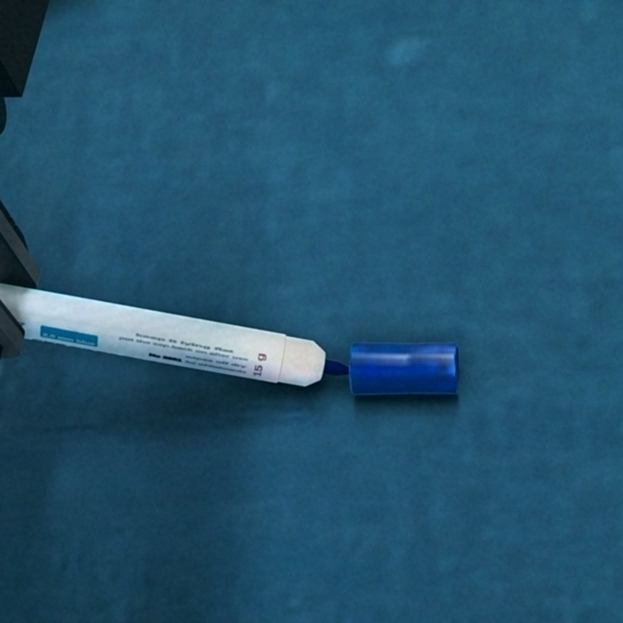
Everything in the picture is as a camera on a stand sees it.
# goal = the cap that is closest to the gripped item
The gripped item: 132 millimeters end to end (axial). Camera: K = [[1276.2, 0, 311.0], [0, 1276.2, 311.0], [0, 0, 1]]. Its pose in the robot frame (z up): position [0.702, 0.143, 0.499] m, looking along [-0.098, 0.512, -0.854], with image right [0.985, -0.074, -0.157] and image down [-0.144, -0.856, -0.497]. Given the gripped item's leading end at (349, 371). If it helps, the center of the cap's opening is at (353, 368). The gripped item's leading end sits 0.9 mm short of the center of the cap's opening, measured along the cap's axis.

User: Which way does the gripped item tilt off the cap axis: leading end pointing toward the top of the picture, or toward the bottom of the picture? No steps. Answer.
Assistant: down
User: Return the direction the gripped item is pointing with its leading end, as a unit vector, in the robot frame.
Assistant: [0.93, -0.18, -0.32]
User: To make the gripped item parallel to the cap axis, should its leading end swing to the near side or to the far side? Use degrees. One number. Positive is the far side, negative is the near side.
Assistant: -16
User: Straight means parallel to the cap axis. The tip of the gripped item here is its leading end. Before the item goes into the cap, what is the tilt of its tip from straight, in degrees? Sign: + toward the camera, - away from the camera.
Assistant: -16°
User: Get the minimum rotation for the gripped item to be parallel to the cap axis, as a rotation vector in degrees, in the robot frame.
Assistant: [-3, -18, 2]
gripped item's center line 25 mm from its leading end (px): (264, 355)
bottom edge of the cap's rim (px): (353, 392)
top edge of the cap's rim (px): (352, 344)
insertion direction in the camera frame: [0.98, -0.01, -0.18]
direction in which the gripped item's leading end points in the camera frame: [0.98, 0.18, 0.09]
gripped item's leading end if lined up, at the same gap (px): (350, 368)
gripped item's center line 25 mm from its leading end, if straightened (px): (265, 371)
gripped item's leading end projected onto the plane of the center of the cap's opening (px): (352, 371)
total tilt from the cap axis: 19°
